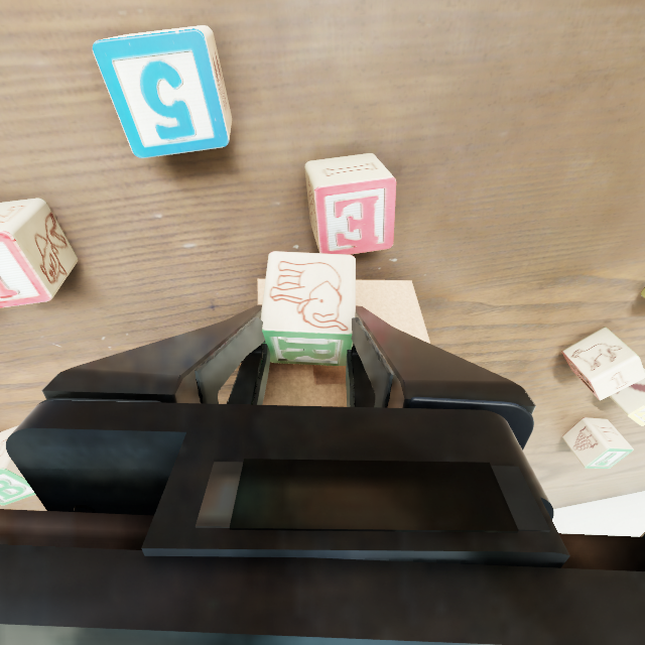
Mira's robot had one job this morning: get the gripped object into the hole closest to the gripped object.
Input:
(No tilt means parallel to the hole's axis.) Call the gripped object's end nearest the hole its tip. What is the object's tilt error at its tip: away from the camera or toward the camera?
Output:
The tip is off by 9° away from the camera.
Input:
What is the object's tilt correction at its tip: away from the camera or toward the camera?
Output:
The tip needs 9° toward the camera.
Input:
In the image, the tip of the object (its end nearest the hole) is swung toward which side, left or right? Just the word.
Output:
right
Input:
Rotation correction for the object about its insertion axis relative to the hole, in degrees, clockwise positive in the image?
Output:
-8
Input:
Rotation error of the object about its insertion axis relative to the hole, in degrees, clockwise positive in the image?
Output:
+8
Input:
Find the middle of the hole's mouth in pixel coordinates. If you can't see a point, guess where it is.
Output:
[347, 348]
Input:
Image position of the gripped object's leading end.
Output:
[310, 329]
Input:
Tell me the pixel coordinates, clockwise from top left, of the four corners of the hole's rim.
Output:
[307, 318], [376, 317], [390, 381], [314, 384]
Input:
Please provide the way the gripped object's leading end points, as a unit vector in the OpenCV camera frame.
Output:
[-0.02, 0.43, 0.90]
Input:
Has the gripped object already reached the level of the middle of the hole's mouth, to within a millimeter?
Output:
no
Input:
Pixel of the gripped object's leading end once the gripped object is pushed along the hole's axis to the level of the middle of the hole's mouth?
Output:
[307, 341]
